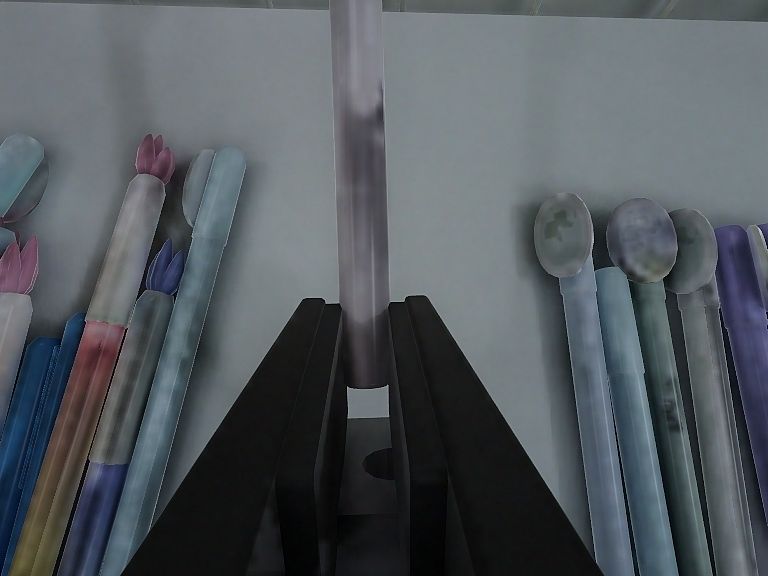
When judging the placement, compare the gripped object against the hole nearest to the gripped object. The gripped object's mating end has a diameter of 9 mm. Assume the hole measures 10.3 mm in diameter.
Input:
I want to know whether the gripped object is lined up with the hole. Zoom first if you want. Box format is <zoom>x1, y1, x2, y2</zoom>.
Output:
<zoom>170, 210, 500, 540</zoom>
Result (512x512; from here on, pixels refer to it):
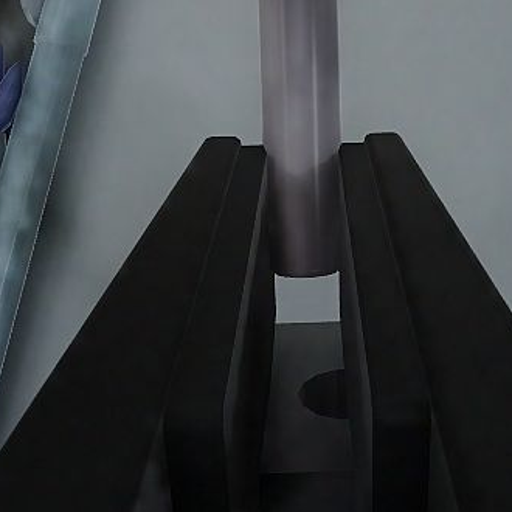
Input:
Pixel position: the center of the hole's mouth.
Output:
(348, 392)
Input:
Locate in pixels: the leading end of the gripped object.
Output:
(306, 271)
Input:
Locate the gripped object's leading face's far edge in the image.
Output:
(307, 263)
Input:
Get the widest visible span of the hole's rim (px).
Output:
102
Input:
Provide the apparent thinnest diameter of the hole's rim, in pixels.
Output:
50
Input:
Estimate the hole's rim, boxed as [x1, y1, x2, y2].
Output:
[297, 369, 399, 418]
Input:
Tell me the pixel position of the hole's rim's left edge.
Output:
(297, 393)
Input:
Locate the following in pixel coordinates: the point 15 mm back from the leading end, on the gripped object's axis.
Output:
(302, 136)
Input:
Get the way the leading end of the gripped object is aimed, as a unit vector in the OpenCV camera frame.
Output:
[0.03, 1.00, -0.04]
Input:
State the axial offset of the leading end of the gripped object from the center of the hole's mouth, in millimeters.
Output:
10.3
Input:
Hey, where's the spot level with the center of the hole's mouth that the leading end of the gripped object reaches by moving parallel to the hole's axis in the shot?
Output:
(309, 361)
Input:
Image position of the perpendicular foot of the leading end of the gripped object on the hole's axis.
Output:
(346, 292)
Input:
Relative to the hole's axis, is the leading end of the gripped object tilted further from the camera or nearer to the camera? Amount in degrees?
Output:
6° nearer
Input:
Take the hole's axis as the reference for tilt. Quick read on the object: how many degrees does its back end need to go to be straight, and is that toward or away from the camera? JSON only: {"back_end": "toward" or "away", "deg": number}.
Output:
{"back_end": "toward", "deg": 6}
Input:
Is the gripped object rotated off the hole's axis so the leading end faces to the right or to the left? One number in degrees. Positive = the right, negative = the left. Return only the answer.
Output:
0
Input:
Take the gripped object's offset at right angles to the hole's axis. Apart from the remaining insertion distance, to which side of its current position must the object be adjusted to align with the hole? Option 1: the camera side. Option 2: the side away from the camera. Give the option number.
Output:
1
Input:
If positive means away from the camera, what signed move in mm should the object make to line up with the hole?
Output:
-7.3 mm
